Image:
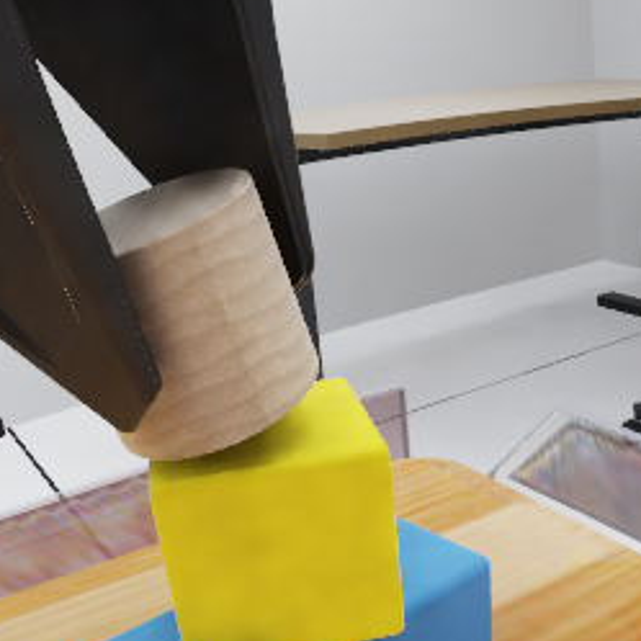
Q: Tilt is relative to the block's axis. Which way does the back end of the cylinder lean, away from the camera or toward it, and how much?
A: Toward the camera, 6 degrees.

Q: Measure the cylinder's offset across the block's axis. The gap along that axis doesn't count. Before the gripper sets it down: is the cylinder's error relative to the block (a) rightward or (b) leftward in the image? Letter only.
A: b

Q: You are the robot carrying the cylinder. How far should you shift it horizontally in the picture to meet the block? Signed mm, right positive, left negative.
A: +4.9 mm

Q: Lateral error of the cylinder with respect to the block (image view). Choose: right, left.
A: Left

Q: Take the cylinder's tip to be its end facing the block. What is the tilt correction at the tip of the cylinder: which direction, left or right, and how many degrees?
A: Left, 13°

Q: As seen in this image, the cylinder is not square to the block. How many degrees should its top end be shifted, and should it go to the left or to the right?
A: 13 degrees, to the right
